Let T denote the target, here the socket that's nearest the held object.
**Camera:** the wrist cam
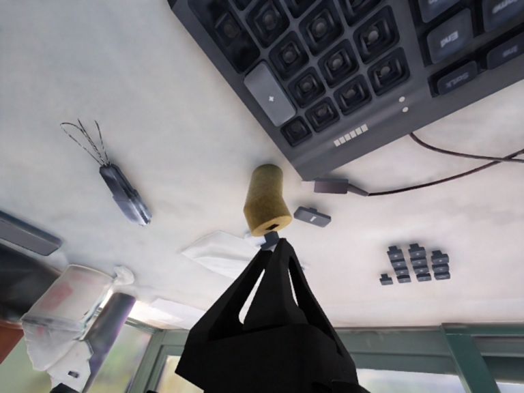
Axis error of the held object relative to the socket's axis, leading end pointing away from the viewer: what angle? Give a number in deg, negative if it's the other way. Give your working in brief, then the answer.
If it were straight, the held object would be seen about 75° from end-on
It's seen about 78° from end-on
Its rear end leans 78 - 75 = 3° away from the viewer, so its leading end points toward the viewer
So: -3
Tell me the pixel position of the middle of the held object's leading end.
[270, 233]
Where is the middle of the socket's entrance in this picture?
[272, 227]
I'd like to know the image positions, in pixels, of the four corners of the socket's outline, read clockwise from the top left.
[264, 229], [274, 223], [280, 224], [270, 230]
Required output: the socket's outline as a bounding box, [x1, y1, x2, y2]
[264, 223, 280, 230]
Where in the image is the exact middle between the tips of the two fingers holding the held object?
[277, 246]
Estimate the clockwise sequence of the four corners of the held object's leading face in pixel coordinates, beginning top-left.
[263, 234], [272, 230], [277, 231], [268, 235]
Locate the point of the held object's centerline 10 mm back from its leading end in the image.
[274, 245]
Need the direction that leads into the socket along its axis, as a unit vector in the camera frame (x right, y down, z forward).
[-0.35, -0.83, 0.44]
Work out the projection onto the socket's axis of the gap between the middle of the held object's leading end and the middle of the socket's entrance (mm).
2.5 mm
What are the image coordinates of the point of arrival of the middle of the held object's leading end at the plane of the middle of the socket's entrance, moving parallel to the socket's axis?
[269, 230]
